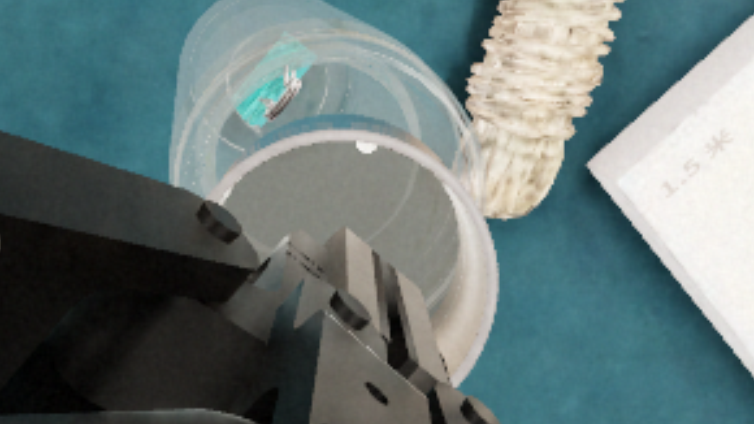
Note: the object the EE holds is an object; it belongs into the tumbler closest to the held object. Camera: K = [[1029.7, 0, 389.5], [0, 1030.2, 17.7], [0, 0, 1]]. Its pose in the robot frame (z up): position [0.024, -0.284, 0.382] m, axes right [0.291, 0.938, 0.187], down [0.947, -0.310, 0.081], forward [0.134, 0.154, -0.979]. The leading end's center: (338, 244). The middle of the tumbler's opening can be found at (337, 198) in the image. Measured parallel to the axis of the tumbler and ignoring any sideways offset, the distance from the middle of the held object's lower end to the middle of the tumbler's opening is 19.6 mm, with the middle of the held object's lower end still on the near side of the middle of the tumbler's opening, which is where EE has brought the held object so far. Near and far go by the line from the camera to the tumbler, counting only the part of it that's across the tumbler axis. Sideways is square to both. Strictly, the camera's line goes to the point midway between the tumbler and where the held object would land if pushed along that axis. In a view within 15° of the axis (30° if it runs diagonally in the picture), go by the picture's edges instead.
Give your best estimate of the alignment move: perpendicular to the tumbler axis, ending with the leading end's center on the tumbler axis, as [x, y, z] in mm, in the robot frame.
[-2.3, 3.4, 0.0]
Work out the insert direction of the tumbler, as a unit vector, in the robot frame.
[0.00, 0.00, -1.00]
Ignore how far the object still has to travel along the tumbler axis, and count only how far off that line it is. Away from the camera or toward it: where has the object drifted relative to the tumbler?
Away from it
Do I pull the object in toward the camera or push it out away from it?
Pull it in toward the camera, 1.7 mm.
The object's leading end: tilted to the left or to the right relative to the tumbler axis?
Right
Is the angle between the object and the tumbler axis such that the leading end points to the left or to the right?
Right
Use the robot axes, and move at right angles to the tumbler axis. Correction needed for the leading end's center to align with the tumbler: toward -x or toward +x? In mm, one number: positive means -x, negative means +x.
+2.3
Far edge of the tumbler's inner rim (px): (396, 316)
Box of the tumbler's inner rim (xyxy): [197, 61, 470, 331]
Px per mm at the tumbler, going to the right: 5.1
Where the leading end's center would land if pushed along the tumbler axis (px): (324, 215)
